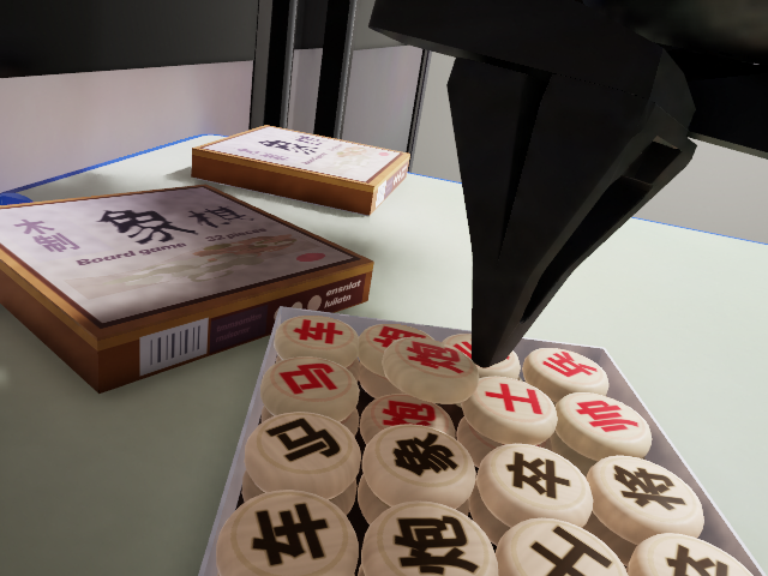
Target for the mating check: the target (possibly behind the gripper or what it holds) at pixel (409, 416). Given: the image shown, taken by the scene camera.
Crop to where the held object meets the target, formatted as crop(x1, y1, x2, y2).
crop(310, 320, 490, 500)
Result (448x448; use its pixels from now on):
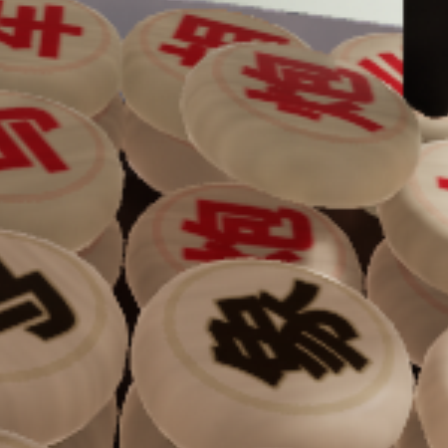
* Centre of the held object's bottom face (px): (291, 153)
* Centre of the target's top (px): (249, 239)
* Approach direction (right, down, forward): [-0.15, 0.91, 0.39]
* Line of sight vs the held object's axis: 63°
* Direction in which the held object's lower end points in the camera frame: [-0.23, 0.91, 0.34]
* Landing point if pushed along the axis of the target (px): (275, 229)
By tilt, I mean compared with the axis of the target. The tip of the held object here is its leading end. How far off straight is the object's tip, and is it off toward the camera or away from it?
4°, toward the camera
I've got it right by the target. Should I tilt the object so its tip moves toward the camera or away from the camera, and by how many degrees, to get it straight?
Tip away from the camera, 4°
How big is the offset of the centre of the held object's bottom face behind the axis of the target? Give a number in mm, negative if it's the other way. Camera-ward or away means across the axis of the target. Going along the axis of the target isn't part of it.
3.0
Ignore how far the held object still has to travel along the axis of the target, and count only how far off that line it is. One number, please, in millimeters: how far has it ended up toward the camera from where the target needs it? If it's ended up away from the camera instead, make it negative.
-3.0 mm
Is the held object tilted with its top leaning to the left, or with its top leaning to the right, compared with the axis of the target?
Right
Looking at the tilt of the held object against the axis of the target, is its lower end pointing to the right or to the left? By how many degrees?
Left, 4°
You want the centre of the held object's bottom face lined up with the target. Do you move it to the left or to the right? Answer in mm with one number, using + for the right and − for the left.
-2.6
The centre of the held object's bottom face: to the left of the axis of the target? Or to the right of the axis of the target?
Right
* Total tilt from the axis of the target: 6°
